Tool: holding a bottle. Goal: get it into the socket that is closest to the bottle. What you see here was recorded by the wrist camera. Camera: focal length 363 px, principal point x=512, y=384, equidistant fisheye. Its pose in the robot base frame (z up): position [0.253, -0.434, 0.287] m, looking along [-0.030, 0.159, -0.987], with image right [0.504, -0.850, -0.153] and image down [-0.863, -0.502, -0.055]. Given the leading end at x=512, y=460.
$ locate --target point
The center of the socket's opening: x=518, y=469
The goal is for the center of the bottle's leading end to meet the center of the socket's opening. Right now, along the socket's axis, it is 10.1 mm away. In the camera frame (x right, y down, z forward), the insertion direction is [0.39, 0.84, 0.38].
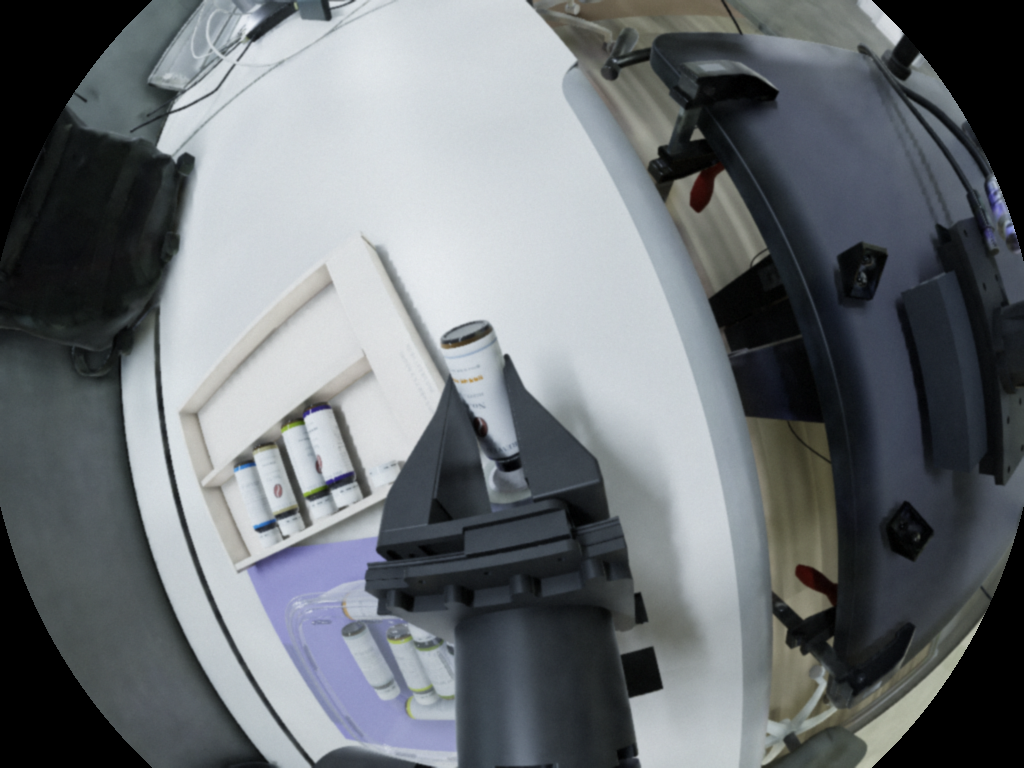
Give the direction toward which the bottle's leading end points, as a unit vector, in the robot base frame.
[-0.61, -0.61, -0.50]
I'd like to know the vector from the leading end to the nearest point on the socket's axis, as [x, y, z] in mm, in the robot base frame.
[0.8, 2.2, -4.1]
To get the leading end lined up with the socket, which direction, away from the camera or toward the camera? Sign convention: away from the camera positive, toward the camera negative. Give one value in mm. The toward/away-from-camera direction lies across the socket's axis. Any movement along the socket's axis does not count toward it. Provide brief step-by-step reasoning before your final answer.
Leading end at x=512, y=460, socket at x=518, y=469
Gap along the axis ≈ 10.1 mm
Pushed straight in, it lands at x=520, y=474
Its miss has a component of 5.2 px toward the camera
Scale that way ≈ 1.11 px/mm
Offset = 5.2 / 1.11 = 4.7 mm
Answer: 4.7
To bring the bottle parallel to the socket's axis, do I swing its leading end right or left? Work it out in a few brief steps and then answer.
Leading end at x=512, y=460
50 mm back along its center line: x=479, y=371
If it were straight, that would be at x=467, y=374
The difference has a component of 12.0 px right
At about 2.29 px/mm, that's 12.0 / 2.29 = 5.2 mm
Its back end leans asin(5.2 / 50) = 6° that way, so its leading end points left
Answer: Right
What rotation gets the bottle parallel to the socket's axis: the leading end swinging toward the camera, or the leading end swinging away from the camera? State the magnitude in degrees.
Toward, 3°
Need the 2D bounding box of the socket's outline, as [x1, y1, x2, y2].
[492, 451, 544, 489]
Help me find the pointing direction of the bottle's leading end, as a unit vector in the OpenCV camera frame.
[0.29, 0.86, 0.41]
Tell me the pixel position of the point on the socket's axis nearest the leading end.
x=510, y=455
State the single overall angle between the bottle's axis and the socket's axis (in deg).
7°
